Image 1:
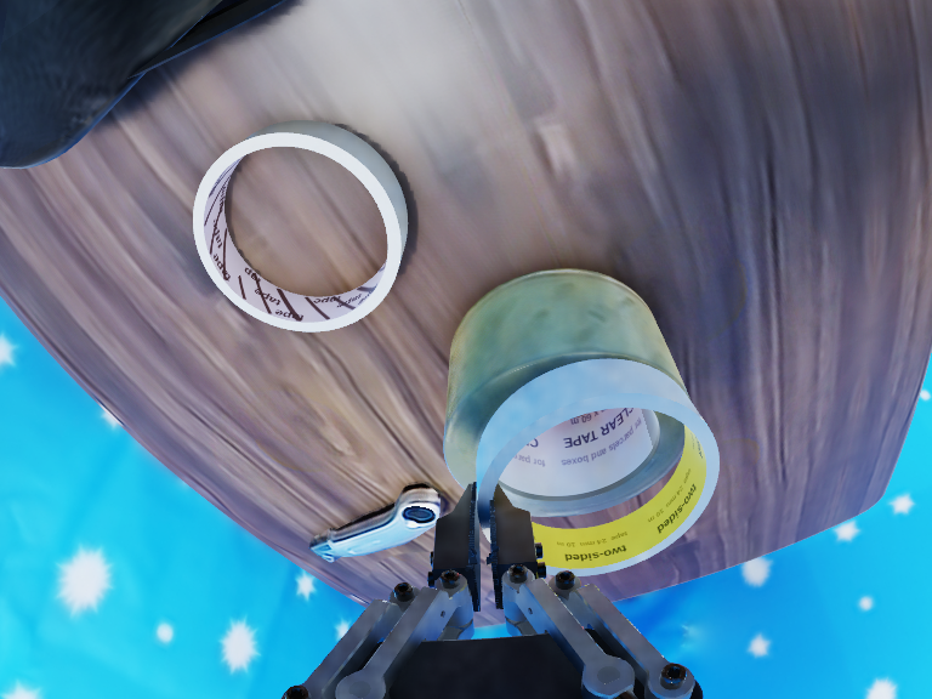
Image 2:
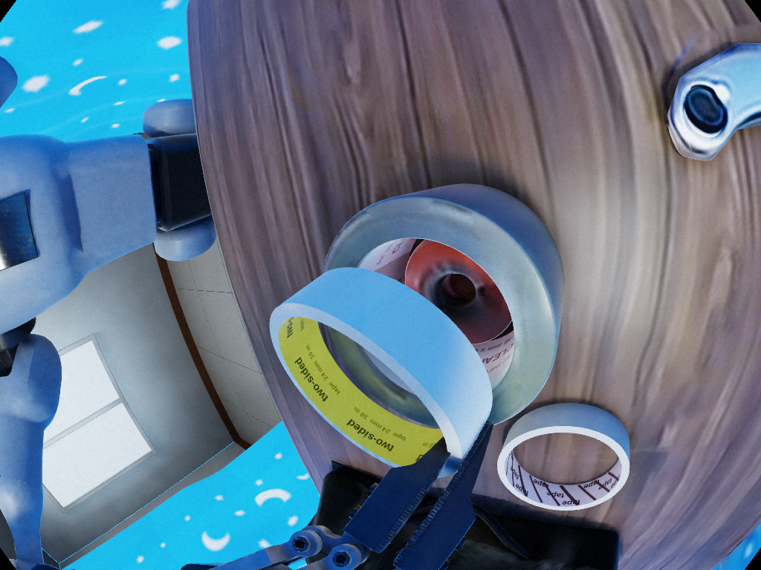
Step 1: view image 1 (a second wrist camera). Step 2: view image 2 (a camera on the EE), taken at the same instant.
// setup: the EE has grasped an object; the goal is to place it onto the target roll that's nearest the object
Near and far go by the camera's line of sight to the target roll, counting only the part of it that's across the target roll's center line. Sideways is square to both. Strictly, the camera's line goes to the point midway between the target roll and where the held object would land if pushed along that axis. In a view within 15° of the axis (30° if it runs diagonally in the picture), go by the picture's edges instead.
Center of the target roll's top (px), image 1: (571, 452)
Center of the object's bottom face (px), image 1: (590, 460)
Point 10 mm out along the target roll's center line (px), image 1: (574, 470)
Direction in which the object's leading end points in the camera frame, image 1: [0.00, -0.44, 0.90]
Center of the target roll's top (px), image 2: (420, 332)
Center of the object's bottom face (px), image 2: (388, 365)
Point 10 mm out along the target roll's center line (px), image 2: (409, 343)
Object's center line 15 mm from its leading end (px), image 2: (366, 388)
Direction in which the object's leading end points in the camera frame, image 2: [0.59, -0.51, 0.62]
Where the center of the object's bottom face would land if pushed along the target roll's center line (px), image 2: (404, 348)
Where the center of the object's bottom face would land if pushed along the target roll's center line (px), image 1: (585, 434)
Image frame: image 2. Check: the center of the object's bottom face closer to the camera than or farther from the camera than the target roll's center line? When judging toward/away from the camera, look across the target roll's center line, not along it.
Farther
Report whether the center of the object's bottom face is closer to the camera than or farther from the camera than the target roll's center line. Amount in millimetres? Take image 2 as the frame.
13 mm farther
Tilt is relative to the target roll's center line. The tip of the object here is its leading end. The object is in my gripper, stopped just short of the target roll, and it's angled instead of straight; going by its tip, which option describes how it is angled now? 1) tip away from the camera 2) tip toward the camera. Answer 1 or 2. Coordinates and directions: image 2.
2
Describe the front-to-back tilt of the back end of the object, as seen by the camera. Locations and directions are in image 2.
Leaning away from the camera
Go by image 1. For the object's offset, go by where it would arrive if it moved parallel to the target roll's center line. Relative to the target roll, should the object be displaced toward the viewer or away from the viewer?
Away from the viewer
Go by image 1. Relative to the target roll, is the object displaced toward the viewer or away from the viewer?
Toward the viewer
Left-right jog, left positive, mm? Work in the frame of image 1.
8 mm
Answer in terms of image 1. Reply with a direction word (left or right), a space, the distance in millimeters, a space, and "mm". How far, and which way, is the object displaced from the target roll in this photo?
right 8 mm
